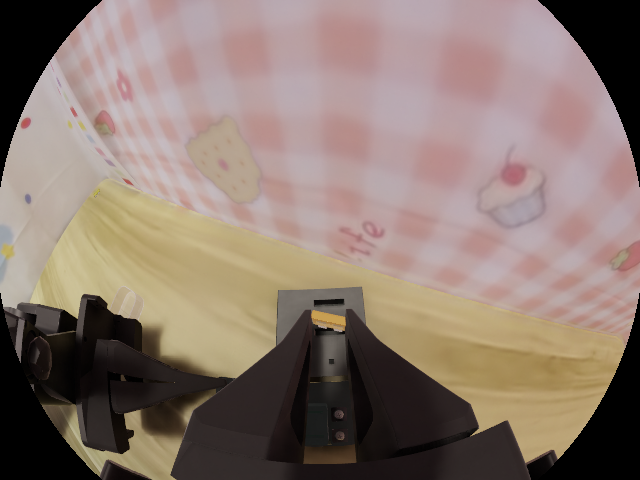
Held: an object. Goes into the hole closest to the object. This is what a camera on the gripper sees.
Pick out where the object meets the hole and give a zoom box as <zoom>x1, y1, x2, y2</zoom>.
<zoom>270, 280, 370, 380</zoom>
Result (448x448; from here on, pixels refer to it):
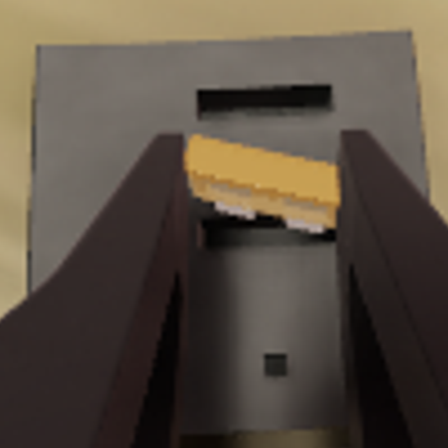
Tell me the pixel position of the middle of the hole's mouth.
(270, 230)
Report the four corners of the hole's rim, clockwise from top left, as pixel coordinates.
(197, 217), (341, 210), (343, 242), (198, 249)
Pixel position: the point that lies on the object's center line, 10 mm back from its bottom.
(267, 193)
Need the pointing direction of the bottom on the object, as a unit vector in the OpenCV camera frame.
[0.07, 0.66, 0.75]
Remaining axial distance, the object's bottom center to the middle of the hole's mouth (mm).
Hard to tell when looking along the axis: about 3 to 17 mm. A side view would help.
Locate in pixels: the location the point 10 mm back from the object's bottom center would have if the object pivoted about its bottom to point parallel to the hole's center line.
(269, 205)
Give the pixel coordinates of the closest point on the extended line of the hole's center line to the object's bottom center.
(270, 223)
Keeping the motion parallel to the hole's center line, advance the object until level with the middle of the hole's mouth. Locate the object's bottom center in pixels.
(270, 227)
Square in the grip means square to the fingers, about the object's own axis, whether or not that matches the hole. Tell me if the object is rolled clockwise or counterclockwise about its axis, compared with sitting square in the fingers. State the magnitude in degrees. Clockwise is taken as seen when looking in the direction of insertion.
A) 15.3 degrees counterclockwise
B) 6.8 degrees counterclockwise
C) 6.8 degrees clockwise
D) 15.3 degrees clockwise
D
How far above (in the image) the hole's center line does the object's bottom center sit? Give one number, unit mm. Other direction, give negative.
+0.4
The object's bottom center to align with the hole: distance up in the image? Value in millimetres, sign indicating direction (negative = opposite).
-0.4
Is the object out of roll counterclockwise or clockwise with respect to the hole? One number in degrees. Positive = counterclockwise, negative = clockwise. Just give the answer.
-16.4
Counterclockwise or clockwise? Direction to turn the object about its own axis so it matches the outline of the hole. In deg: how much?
16.4 degrees counterclockwise
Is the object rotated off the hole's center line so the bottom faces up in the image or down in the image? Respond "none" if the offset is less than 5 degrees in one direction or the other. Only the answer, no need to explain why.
Down
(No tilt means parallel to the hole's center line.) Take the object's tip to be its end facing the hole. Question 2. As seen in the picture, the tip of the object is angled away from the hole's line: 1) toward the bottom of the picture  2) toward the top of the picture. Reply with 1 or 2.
1
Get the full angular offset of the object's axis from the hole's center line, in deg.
8.7
